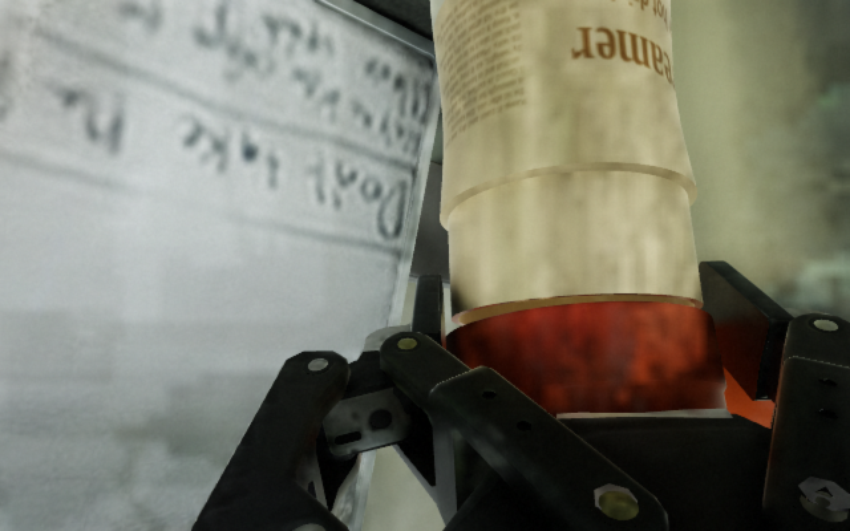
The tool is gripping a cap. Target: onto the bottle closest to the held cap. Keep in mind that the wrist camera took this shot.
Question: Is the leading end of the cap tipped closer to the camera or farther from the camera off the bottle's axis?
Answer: Farther

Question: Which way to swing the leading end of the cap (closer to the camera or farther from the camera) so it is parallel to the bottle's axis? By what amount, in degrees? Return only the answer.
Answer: Closer, 5°

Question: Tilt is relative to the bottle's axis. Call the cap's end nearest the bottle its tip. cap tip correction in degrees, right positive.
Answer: 2

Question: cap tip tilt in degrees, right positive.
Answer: -2

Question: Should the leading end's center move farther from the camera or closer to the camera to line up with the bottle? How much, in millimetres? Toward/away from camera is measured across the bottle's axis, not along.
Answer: Unclear from this view: somewhere between 9.0 mm closer and 3.0 mm farther. I'd look again from closer, or from another side.

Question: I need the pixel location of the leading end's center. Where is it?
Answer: [571, 334]

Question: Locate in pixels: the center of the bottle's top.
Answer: [569, 316]

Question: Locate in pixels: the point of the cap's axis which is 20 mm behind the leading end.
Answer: [579, 405]

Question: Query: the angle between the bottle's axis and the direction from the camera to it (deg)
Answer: 82°

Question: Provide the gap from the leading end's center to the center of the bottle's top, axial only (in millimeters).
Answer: 4.8 mm

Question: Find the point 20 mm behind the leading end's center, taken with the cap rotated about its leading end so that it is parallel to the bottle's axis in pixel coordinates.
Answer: [577, 405]
